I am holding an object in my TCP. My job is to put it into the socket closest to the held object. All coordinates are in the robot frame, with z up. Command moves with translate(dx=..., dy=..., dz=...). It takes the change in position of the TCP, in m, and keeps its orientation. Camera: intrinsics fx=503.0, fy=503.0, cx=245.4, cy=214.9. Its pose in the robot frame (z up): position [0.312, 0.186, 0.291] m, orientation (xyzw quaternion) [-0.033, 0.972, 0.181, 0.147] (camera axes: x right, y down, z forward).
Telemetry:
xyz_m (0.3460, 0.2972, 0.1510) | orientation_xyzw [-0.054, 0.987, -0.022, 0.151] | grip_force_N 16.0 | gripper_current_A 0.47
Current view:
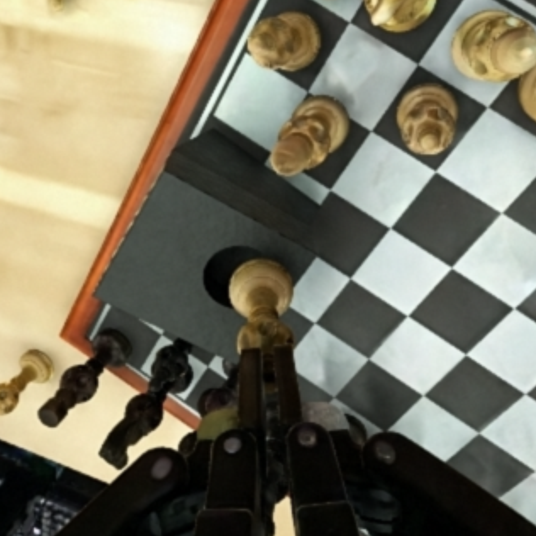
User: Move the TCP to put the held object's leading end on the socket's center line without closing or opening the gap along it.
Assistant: translate(dx=0.0094, dy=0.0000, dz=0.0030)
